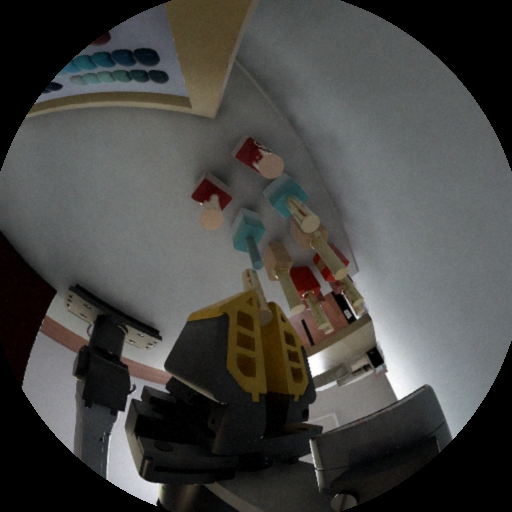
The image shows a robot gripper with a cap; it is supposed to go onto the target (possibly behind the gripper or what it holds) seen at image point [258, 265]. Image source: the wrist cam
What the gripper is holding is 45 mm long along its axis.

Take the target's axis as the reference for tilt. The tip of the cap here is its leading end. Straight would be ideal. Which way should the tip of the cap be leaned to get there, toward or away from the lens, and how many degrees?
Toward the lens, 8°

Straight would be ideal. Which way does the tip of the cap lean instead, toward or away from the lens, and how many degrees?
Away from the lens, 8°

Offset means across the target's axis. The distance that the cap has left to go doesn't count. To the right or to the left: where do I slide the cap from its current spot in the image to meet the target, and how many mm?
To the right, 8.8 mm

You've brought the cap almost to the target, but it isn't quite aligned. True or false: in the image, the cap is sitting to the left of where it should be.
True

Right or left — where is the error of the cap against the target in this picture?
Left

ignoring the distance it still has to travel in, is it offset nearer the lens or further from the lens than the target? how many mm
further from the lens, 2.0 mm

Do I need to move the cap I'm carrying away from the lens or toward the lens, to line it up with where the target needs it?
I need to move it toward the lens.

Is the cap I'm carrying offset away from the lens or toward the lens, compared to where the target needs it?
It's offset away from the lens.
